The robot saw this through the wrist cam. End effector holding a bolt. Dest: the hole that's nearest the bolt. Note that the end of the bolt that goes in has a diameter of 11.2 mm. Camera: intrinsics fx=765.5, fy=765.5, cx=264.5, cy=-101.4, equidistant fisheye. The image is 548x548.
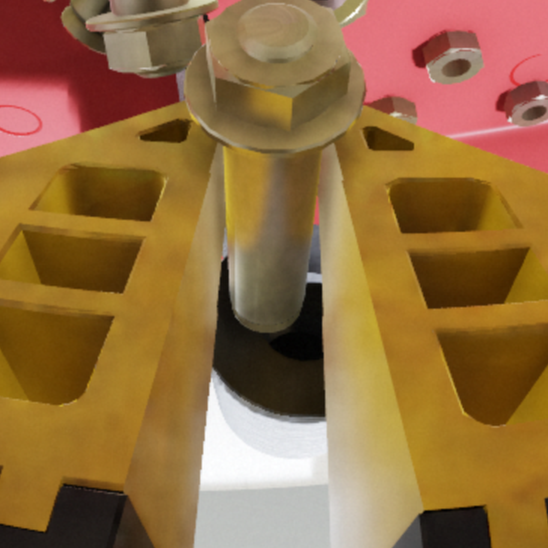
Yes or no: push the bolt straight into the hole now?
No. Tilt the bolt's tail end 8° toward the viewer, pivoting on its leading end. Move the bolt 6.3 mm to the right. Then push it straight in.
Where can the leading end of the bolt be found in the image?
[266, 303]
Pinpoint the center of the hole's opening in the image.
[306, 315]
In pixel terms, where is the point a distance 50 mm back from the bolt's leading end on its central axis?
[274, 94]
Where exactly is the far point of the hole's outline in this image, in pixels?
[309, 272]
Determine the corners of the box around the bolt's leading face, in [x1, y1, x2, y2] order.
[231, 274, 301, 334]
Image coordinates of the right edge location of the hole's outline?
[355, 318]
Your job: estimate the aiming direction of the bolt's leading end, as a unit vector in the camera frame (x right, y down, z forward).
[-0.01, 0.84, 0.55]
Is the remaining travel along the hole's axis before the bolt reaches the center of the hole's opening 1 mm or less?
Yes
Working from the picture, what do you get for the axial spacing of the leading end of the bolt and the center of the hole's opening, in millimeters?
0.7 mm
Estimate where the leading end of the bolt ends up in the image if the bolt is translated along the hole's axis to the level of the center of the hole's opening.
[266, 305]
